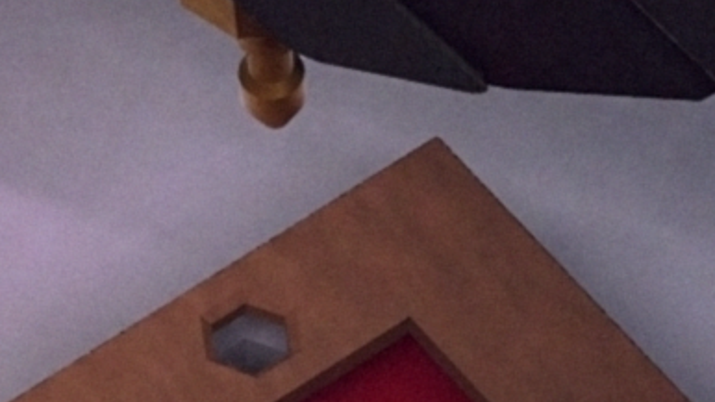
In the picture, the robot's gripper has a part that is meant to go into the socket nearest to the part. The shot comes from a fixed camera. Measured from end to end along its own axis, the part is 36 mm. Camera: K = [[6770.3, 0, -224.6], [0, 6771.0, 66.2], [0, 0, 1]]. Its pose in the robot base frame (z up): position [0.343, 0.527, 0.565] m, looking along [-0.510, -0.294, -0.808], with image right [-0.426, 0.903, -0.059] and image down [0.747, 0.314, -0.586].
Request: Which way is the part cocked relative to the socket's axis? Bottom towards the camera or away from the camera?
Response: away
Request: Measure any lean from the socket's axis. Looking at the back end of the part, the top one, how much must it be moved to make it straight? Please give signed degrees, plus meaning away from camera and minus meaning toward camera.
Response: +2°
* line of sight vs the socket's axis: 34 degrees
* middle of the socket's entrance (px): [250, 332]
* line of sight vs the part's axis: 33 degrees
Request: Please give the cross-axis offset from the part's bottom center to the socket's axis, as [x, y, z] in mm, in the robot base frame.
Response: [4.0, -0.9, 0.0]
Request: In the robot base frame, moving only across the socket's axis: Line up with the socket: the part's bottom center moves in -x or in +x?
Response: +x
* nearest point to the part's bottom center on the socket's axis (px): [249, 148]
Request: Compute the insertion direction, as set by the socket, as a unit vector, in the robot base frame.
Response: [0.00, 0.00, -1.00]
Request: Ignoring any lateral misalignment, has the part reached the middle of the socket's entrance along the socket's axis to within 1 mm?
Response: no
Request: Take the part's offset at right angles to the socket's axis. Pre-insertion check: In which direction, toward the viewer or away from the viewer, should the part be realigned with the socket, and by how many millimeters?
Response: Toward the viewer, 3.3 mm
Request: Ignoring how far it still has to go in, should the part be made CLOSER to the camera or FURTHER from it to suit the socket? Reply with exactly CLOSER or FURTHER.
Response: CLOSER
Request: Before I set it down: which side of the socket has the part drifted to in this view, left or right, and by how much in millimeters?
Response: Right, 2.4 millimeters
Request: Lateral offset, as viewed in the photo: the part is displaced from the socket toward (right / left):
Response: Right
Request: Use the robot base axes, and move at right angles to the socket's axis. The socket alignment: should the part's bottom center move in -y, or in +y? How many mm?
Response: -y, 0.9 mm
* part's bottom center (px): [275, 118]
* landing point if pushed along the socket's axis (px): [275, 303]
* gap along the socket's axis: 30.0 mm
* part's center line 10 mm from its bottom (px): [270, 57]
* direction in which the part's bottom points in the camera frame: [0.11, 0.55, 0.83]
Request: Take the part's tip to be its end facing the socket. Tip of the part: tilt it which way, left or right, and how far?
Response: 3° to the left
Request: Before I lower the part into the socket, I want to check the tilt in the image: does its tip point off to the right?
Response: Yes
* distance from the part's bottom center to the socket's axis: 4.1 mm
